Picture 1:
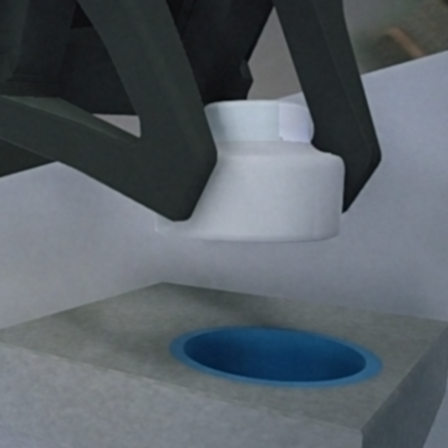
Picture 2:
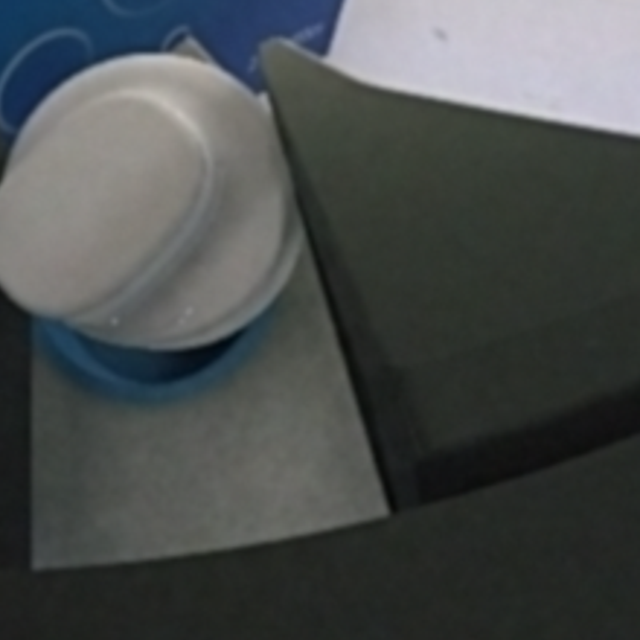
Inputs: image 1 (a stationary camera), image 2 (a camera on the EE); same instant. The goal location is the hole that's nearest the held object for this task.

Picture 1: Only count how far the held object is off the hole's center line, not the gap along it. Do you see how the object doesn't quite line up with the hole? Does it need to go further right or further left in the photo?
It needs to go further right.
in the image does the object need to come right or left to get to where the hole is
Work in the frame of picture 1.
right
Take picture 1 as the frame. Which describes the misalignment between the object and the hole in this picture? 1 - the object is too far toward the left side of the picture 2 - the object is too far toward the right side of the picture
1
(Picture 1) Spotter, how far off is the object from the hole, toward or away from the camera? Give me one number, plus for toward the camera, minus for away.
+7 mm
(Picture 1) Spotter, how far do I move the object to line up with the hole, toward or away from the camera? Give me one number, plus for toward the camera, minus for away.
-7 mm
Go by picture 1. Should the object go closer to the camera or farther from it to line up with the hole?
Farther
